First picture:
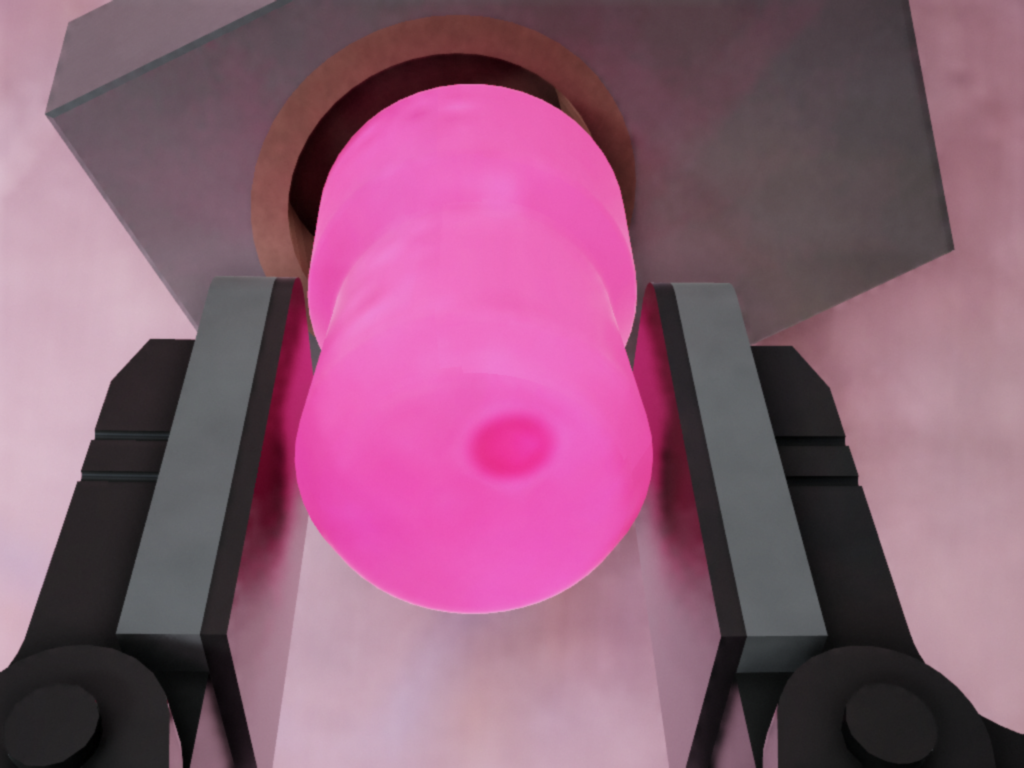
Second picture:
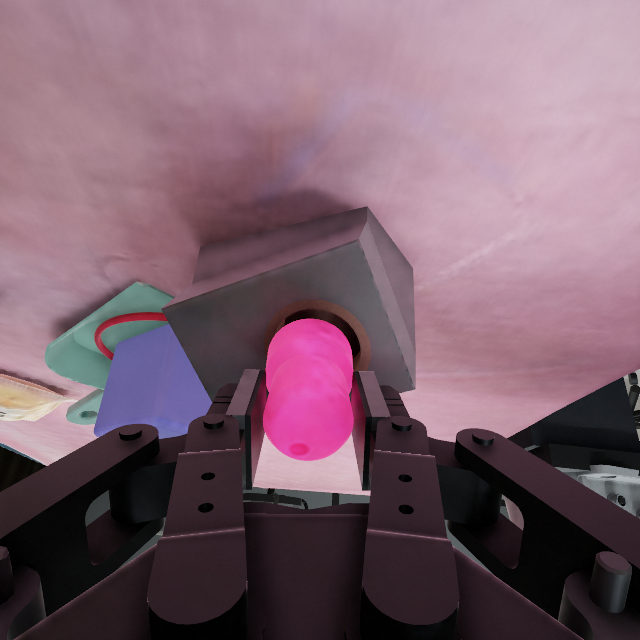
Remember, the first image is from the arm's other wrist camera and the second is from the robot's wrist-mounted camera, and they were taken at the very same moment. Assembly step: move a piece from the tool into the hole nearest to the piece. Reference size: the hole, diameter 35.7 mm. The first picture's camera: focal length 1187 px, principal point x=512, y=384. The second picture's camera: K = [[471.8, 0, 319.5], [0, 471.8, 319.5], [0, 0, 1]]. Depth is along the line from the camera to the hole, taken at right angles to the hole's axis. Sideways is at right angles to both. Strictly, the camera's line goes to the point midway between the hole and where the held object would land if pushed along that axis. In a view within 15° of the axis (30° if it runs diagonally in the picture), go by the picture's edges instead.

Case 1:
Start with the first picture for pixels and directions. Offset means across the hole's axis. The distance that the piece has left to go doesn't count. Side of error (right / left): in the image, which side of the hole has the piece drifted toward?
Right

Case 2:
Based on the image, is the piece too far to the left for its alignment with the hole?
No

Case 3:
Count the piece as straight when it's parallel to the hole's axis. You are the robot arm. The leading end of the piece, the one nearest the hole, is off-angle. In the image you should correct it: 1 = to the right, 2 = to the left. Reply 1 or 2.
2

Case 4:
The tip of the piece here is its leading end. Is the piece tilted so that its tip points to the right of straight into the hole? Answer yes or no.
yes

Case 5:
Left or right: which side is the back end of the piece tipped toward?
Left

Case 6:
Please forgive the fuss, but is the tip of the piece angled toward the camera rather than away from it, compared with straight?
No
